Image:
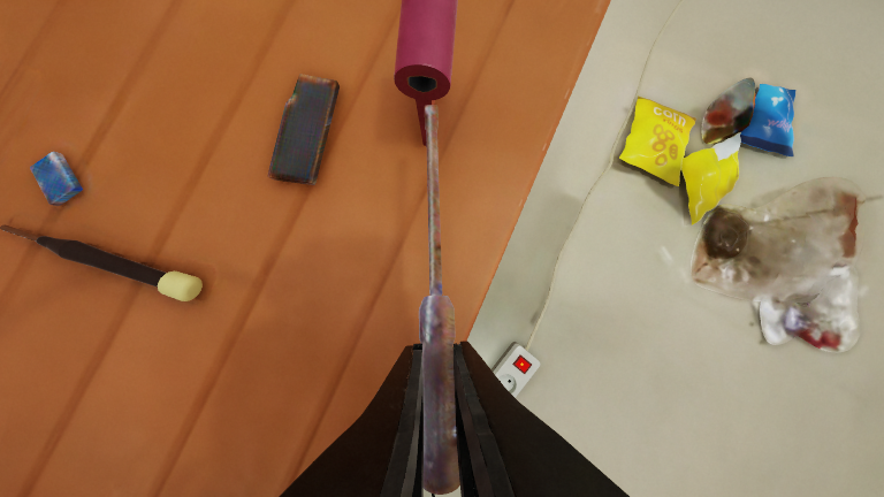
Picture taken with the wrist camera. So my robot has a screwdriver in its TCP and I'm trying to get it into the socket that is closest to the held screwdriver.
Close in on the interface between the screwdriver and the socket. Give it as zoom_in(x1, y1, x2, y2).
zoom_in(370, 60, 500, 190)
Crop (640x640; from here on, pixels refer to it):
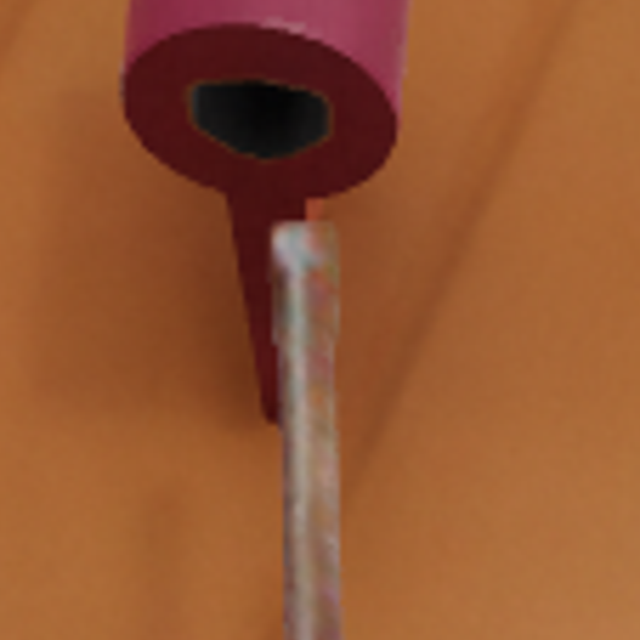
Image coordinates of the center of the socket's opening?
(260, 121)
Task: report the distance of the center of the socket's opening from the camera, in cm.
12.9 cm
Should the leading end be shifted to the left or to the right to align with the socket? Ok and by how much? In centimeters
left, 0.41 cm
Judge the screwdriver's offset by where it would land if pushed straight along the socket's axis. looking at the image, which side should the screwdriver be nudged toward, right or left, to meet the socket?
left
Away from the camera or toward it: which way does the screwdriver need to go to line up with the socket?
toward
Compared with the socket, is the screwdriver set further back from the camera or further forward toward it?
Further back
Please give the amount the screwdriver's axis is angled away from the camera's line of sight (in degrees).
50.5°
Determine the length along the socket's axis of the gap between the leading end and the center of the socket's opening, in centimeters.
0.68 cm
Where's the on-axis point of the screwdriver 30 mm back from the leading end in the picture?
(312, 576)
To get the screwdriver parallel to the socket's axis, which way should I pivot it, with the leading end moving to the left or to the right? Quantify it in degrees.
right, 5.5°
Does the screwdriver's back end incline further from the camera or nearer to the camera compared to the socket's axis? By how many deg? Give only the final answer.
nearer, 9.6°
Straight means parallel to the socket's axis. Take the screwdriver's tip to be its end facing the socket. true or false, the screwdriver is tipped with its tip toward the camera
false
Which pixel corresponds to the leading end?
(303, 229)
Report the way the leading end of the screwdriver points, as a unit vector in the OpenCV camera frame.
[-0.03, -0.97, 0.24]
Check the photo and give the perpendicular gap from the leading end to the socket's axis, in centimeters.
0.48 cm
